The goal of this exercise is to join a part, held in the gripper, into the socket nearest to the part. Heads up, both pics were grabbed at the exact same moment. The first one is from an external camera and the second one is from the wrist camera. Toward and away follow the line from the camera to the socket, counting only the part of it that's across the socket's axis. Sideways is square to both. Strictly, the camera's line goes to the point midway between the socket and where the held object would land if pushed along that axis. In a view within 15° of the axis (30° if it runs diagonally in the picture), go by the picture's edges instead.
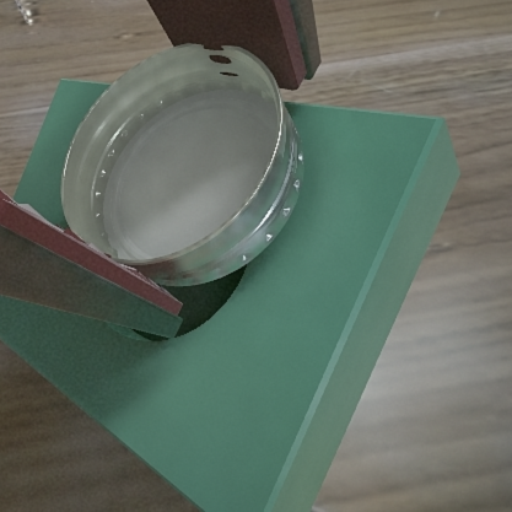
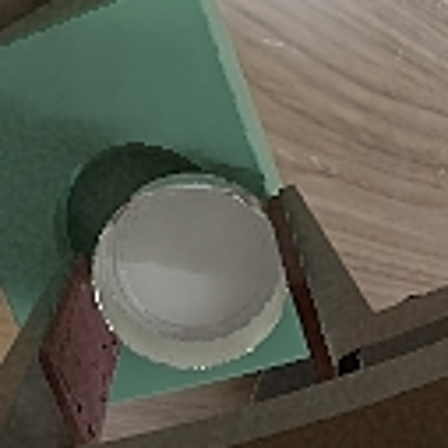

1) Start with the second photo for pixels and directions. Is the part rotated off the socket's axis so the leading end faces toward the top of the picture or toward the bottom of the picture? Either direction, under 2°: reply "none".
none

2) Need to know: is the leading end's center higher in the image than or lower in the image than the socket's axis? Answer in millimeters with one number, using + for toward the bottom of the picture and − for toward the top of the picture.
3.3

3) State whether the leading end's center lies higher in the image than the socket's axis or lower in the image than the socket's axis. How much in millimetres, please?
3.3 mm lower
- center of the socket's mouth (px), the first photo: (154, 236)
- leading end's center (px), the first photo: (193, 185)
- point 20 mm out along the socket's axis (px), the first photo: (87, 206)
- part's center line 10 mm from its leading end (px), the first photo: (166, 158)
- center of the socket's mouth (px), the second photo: (140, 234)
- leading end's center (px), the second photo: (193, 259)
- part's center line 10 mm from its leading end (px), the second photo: (190, 274)
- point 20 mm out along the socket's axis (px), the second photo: (115, 262)
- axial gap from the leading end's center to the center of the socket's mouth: 5.1 mm
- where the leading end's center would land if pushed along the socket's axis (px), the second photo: (197, 252)
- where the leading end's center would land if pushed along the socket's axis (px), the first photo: (207, 194)

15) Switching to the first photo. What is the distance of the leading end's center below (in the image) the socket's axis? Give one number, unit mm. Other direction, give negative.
-11.7
